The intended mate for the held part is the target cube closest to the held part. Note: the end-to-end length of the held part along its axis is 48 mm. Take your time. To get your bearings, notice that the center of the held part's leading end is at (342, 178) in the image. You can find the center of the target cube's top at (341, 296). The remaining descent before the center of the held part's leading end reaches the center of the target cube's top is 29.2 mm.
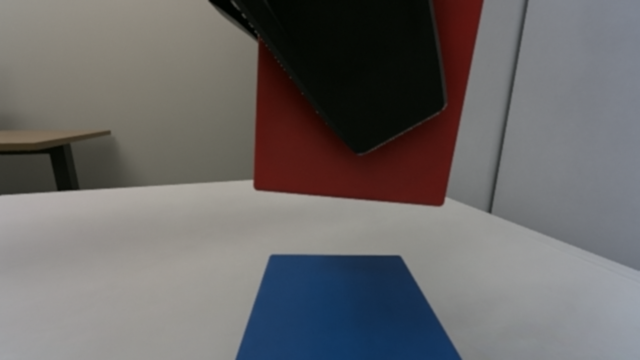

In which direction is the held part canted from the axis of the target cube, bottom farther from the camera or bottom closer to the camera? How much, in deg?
2° closer
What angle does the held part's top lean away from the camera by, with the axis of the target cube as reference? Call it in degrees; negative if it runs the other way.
2
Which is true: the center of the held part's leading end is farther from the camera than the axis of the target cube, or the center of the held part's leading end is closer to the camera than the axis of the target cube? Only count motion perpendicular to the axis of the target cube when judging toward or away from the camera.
Farther
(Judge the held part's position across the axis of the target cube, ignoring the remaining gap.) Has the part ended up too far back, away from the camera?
Yes
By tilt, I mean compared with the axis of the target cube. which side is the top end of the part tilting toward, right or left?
right
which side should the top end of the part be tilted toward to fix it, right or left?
left
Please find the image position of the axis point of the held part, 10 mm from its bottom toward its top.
(345, 147)
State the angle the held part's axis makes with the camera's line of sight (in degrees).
78
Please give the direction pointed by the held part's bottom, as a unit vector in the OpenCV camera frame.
[-0.09, 0.97, 0.22]
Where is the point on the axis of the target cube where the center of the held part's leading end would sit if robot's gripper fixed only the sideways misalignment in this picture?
(345, 196)
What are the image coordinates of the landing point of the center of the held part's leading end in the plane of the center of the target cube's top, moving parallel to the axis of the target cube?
(339, 260)
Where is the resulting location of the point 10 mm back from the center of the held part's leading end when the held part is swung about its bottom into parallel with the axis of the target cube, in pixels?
(343, 147)
